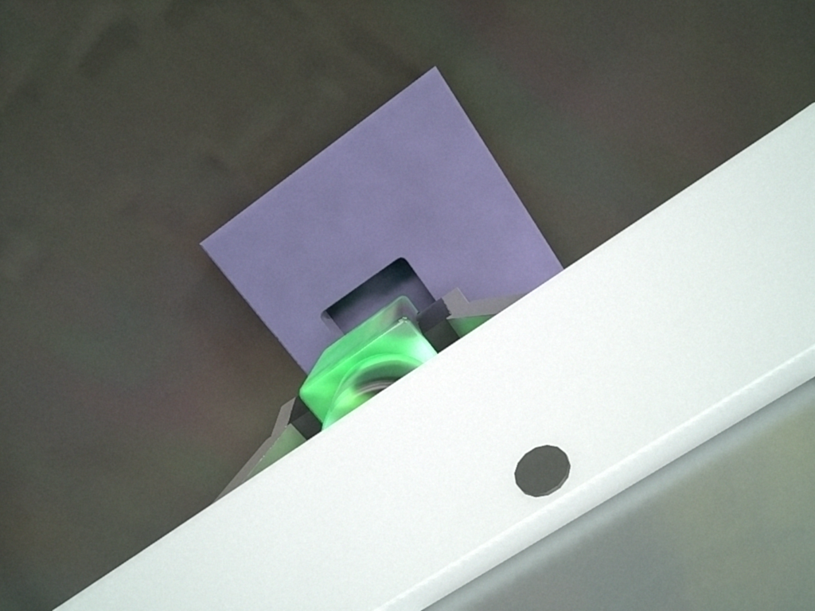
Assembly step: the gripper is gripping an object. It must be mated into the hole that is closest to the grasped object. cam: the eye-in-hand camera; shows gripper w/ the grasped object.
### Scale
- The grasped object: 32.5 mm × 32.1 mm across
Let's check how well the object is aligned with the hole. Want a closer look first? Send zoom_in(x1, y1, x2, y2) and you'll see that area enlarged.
zoom_in(180, 230, 530, 580)
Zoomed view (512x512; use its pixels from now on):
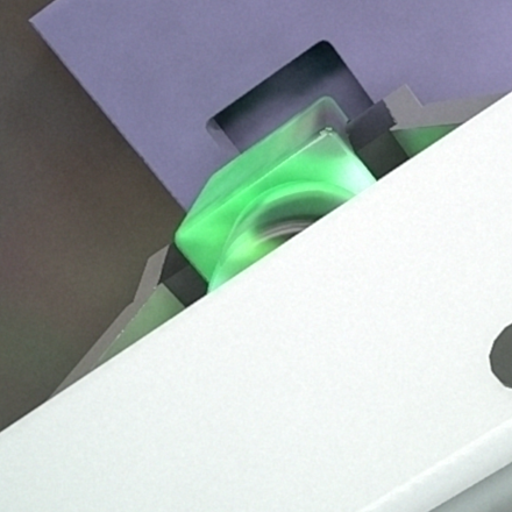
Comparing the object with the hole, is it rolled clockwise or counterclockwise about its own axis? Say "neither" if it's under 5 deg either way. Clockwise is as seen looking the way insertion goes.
neither
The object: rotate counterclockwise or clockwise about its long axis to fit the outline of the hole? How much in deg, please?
Clockwise, 1 deg
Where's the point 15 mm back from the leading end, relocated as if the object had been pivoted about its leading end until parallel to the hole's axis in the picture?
(314, 219)
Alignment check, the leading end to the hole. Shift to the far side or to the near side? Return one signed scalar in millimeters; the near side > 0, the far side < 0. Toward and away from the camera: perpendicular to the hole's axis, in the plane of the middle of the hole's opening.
10
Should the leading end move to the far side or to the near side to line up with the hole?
Near side
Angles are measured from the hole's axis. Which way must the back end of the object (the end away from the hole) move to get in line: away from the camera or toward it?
Away from the camera
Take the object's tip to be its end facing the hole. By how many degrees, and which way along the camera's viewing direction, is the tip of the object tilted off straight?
2° away from the camera
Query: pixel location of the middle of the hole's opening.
(308, 140)
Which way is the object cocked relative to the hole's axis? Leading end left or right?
Right
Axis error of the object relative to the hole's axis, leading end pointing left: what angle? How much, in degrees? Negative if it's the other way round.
-3
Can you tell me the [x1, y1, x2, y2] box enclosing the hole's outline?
[201, 34, 412, 239]
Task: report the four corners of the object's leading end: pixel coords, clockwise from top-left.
(206, 178), (327, 90), (416, 208), (298, 291)
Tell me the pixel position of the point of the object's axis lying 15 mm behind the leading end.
(310, 217)
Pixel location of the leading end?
(312, 193)
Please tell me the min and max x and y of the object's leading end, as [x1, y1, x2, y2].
[206, 90, 416, 291]
